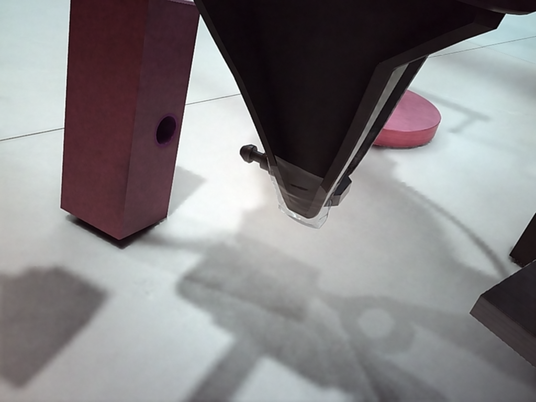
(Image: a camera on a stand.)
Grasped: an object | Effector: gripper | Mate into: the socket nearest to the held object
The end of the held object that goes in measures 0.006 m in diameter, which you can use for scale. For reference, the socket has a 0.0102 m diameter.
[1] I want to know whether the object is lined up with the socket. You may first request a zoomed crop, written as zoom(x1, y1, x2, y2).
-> zoom(120, 40, 270, 190)
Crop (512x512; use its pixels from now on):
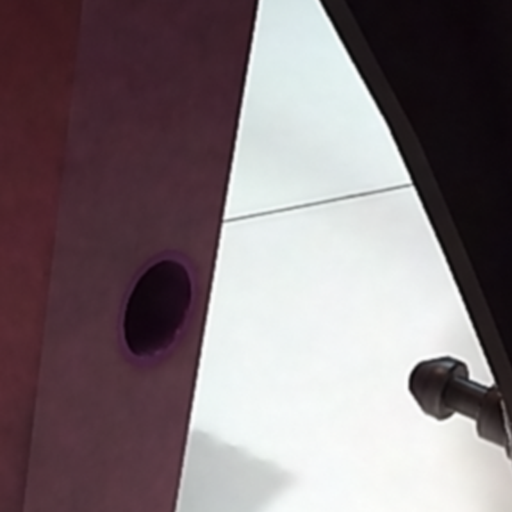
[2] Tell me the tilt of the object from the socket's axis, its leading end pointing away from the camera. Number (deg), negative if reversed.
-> 1
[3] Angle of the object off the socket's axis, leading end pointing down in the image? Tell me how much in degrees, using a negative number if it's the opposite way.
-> -1
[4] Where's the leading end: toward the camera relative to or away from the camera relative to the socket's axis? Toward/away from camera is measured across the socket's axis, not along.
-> away
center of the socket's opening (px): (158, 309)
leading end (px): (415, 376)
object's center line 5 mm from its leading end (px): (459, 394)
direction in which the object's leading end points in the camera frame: [-0.86, -0.39, 0.33]
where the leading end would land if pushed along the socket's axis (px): (184, 282)
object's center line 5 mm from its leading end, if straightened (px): (460, 394)
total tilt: 1°
